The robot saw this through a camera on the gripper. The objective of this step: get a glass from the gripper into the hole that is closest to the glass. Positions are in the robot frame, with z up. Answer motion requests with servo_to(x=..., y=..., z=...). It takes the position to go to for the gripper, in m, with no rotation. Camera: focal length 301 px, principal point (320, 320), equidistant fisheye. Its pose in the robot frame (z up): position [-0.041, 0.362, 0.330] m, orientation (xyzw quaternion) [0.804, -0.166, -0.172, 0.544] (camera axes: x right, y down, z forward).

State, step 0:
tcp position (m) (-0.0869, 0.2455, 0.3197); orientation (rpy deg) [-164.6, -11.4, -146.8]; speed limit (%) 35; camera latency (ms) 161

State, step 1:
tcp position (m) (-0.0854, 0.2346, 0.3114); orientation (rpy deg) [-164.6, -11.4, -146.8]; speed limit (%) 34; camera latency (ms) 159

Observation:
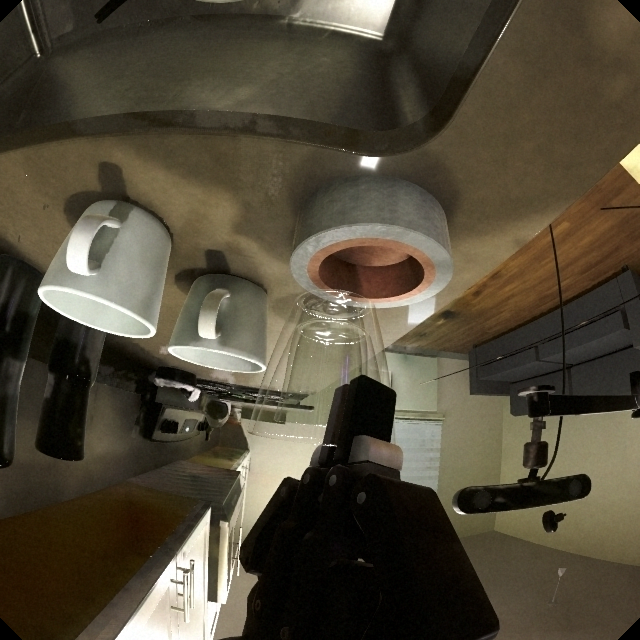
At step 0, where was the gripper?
(-0.0869, 0.2455, 0.3197)
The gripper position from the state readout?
(-0.0854, 0.2346, 0.3114)
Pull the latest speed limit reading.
34%
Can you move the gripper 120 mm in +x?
servo_to(x=0.0346, y=0.2346, z=0.3114)
